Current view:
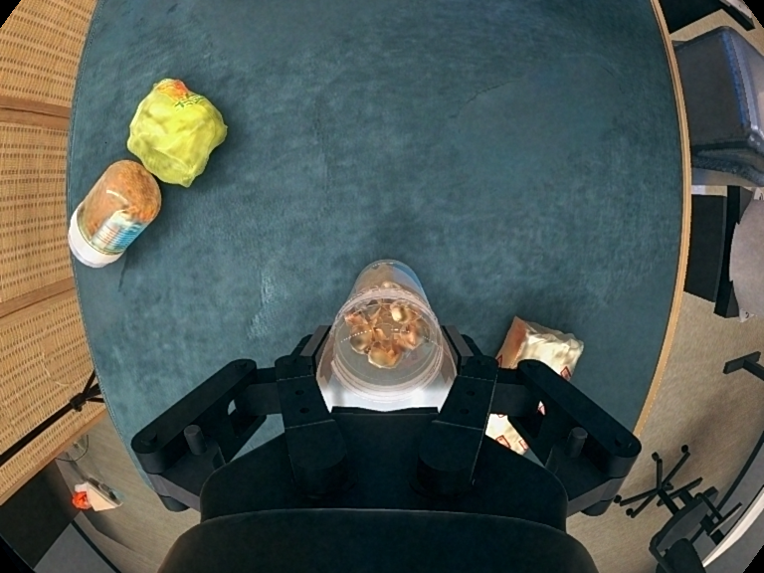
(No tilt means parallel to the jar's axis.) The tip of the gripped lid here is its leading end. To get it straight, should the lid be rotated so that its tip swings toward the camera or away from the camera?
Away from the camera
